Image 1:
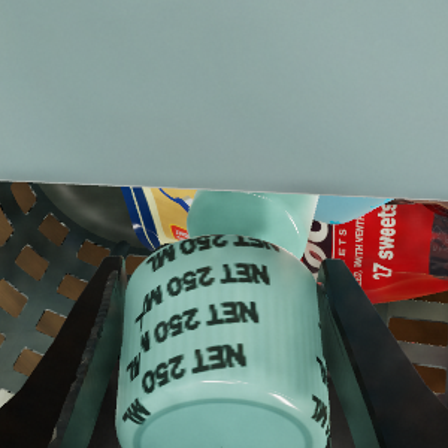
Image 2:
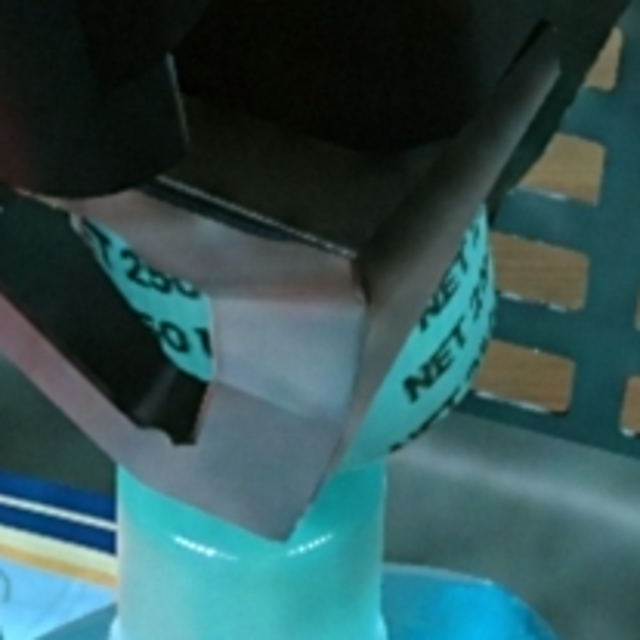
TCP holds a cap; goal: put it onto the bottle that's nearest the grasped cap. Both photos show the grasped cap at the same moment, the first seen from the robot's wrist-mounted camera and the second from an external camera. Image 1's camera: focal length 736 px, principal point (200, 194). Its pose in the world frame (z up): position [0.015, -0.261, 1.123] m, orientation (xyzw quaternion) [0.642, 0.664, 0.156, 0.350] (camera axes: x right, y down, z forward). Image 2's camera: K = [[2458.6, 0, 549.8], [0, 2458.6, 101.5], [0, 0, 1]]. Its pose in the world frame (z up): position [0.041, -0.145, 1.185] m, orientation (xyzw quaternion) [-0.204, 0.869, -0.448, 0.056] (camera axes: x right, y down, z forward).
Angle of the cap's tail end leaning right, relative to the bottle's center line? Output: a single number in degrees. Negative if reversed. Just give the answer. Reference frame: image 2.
-7
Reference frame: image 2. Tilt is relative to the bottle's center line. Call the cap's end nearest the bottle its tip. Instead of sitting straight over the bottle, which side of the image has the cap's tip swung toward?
Right
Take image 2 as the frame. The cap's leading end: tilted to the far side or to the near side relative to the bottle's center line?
far side
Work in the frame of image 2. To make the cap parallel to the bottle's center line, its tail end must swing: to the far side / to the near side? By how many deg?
far side, 12°
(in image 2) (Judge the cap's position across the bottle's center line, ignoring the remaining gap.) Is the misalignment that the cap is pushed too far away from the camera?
No
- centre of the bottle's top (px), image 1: (243, 238)
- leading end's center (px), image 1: (222, 295)
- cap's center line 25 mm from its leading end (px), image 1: (222, 426)
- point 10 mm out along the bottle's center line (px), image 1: (231, 275)
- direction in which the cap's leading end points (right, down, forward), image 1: [0.02, -0.68, 0.73]
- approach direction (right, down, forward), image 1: [0.26, -0.66, 0.71]
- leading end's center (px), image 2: (301, 323)
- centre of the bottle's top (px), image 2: (252, 457)
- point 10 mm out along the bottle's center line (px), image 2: (253, 376)
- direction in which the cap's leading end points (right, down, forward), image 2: [0.03, 0.66, 0.75]
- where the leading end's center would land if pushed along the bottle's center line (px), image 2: (296, 479)
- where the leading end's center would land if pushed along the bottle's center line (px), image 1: (246, 221)
